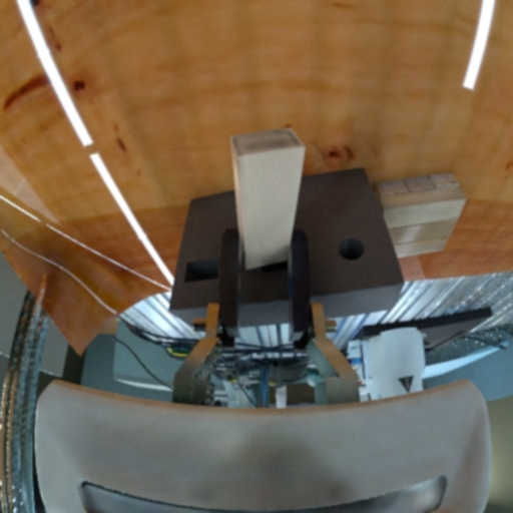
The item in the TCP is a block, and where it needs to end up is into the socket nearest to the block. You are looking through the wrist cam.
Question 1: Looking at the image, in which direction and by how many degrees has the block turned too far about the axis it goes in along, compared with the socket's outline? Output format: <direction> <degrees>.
counterclockwise 16
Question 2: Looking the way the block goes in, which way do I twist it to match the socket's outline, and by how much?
Clockwise, 16°
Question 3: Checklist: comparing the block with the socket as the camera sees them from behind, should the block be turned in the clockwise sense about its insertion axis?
Yes
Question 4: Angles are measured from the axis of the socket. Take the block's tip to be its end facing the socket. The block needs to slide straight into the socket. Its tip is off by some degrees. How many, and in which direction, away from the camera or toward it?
6 degrees, away from the camera.
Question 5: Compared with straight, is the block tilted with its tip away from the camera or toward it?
It's tilted with its tip away from the camera.
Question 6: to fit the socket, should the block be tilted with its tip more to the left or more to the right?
right
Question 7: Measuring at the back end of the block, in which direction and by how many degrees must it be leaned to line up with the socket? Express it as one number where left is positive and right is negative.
+14°
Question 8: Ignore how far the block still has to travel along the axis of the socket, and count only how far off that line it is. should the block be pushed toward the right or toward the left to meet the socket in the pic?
toward the right
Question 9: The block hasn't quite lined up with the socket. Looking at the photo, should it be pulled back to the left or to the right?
It should be pulled back to the right.
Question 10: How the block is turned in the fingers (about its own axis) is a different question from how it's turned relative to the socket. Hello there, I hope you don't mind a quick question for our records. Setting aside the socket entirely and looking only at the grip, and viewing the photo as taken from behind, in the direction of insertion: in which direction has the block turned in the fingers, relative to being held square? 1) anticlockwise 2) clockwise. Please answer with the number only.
1
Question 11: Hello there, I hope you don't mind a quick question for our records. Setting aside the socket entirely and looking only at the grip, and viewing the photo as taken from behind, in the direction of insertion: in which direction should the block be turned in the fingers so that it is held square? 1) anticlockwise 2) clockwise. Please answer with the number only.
2
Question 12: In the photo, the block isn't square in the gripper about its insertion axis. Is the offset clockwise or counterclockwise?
Counterclockwise
